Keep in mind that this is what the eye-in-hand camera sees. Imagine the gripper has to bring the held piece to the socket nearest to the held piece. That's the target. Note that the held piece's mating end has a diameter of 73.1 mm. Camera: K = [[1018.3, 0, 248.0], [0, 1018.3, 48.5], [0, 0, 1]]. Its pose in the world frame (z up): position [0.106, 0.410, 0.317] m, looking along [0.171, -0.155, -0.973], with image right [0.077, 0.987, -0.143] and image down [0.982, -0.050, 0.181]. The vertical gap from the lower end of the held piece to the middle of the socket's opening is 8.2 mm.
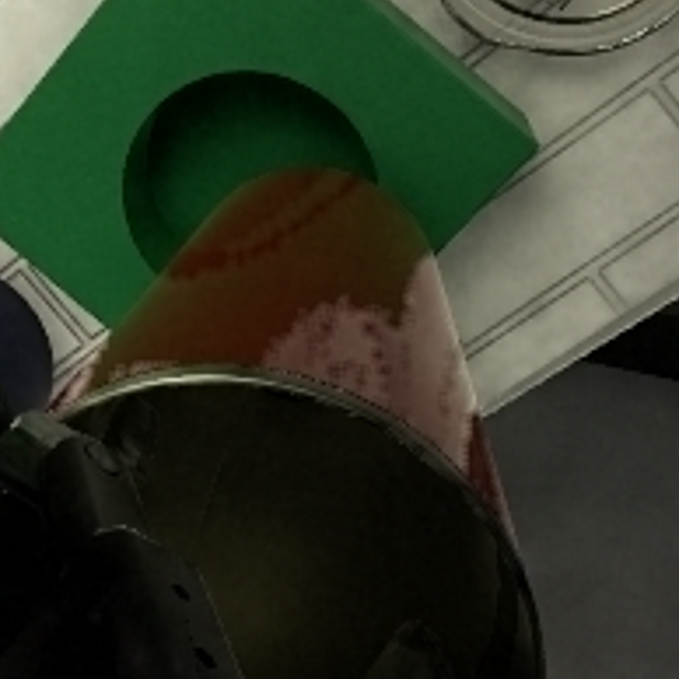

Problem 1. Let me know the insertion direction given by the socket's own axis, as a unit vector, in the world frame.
[0.00, 0.00, -1.00]

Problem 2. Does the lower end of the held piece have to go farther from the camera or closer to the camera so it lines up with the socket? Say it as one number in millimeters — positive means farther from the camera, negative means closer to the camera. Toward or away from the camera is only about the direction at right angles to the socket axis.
-16

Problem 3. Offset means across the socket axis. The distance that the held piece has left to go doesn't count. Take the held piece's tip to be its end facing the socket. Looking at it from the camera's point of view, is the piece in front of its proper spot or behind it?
behind

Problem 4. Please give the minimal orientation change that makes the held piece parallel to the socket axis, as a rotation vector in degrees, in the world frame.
[0, 2, 0]

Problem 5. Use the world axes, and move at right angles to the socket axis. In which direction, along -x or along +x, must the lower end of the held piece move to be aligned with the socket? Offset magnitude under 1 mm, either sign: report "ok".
-x

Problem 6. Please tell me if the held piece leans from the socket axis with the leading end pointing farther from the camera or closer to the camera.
Farther

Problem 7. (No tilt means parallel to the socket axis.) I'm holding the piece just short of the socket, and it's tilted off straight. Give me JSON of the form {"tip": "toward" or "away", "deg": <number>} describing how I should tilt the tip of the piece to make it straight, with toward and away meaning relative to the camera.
{"tip": "toward", "deg": 2}

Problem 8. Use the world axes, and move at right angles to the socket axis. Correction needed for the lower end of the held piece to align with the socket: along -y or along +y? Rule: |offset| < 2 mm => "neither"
-y

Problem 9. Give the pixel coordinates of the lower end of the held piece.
(312, 285)

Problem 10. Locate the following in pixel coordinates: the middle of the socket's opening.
(248, 198)

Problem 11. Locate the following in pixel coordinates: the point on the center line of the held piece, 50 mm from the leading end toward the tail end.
(295, 367)

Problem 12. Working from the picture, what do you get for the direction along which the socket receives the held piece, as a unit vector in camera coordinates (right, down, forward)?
[0.14, -0.18, 0.97]

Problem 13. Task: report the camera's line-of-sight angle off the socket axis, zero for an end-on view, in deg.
21°

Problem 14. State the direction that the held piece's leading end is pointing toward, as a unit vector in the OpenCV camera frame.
[0.14, -0.15, 0.98]

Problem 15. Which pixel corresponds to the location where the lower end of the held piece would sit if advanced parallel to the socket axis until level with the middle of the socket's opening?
(315, 273)

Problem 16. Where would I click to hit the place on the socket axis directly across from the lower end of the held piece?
(244, 207)
